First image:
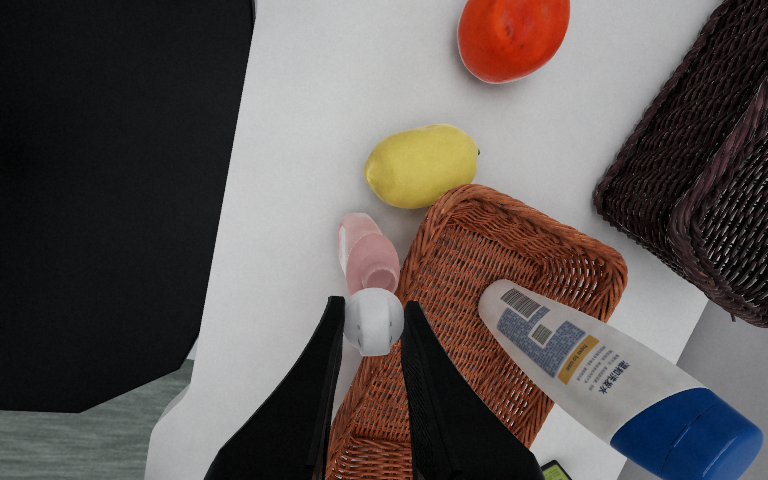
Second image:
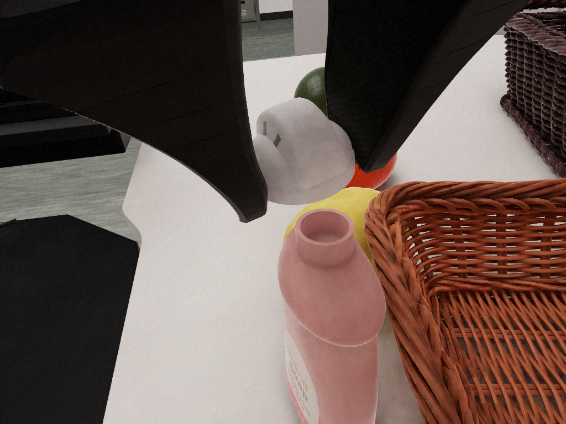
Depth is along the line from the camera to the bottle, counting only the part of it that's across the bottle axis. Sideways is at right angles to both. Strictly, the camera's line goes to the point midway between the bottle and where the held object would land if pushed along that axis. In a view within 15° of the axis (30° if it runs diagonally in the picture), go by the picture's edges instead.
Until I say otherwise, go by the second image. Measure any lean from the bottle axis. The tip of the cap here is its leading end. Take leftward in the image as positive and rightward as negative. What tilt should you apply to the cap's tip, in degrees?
5°

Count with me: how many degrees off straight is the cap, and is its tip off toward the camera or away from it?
4 degrees, away from the camera.

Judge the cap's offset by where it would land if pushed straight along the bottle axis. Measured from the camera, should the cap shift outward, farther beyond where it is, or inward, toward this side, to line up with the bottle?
Outward

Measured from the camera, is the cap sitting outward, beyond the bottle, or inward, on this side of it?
Inward

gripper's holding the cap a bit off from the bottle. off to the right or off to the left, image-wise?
to the left

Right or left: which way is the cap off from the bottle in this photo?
It's off to the left.
